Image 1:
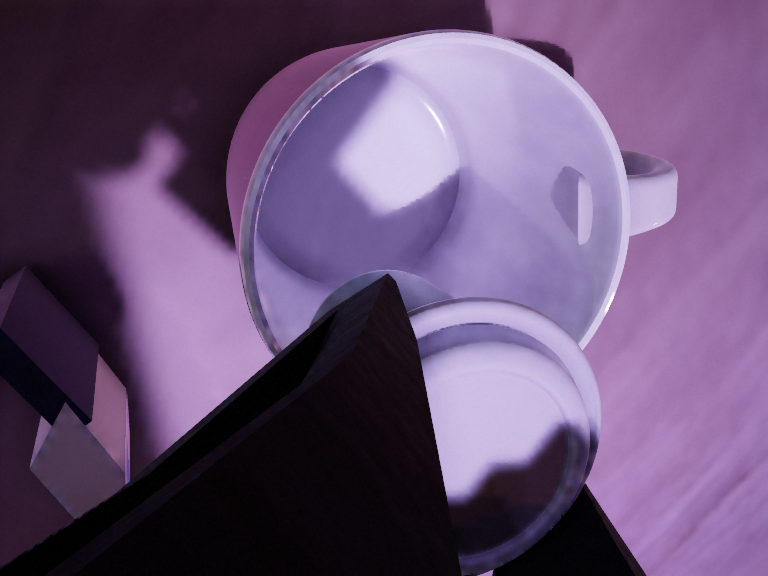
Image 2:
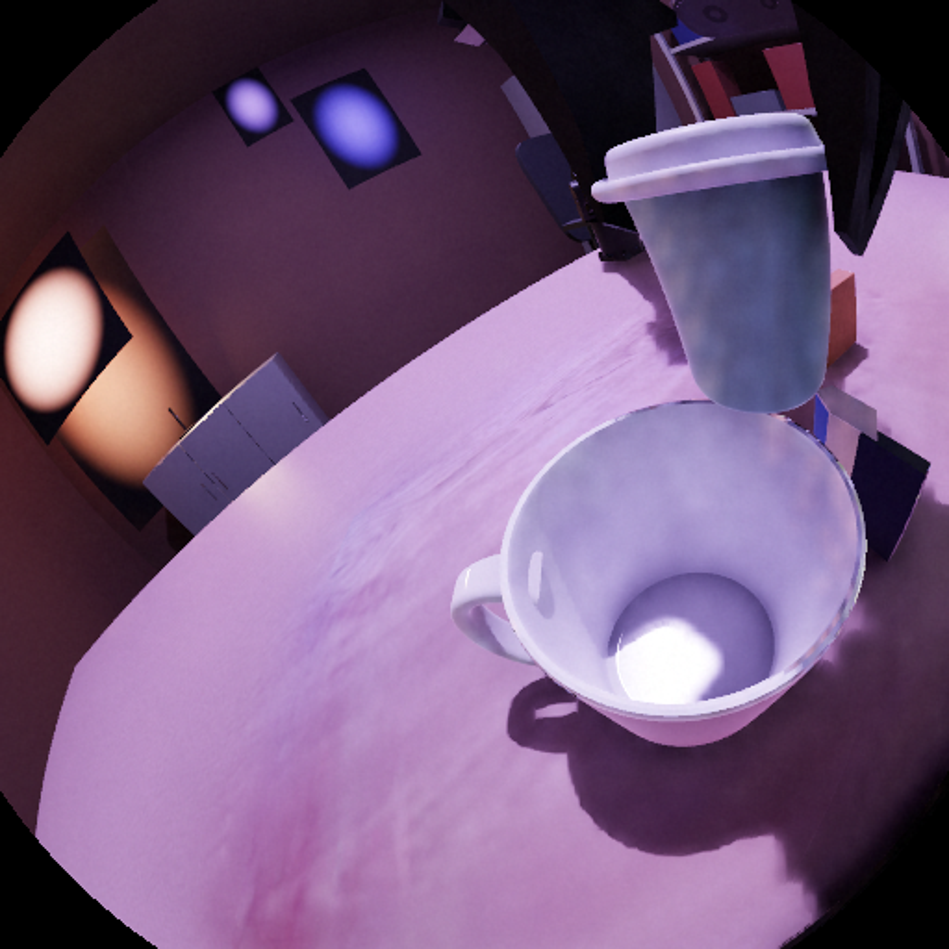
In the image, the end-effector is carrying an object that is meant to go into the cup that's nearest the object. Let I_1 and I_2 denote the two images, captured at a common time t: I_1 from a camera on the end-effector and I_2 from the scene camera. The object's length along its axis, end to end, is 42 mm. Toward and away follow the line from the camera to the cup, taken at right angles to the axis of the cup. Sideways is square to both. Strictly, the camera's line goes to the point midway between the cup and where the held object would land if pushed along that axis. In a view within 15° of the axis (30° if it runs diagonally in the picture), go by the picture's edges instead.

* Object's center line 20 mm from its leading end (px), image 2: (743, 265)
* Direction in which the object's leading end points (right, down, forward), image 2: [0.45, 0.70, 0.55]
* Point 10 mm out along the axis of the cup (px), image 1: (470, 261)
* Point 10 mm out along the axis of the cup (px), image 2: (669, 479)
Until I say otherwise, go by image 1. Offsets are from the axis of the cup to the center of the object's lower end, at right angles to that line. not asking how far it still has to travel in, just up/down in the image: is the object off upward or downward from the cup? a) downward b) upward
a
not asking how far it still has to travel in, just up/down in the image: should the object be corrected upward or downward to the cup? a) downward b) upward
b
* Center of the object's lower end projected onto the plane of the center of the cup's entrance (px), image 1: (345, 297)
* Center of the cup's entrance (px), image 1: (450, 247)
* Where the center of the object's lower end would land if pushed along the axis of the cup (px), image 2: (761, 466)
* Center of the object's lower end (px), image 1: (378, 339)
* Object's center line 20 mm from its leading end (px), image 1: (417, 391)
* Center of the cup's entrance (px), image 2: (676, 514)
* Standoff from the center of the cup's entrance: 22.2 mm
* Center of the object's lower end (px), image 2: (759, 375)
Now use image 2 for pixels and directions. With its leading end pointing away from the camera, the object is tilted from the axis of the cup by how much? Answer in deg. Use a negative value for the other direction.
0
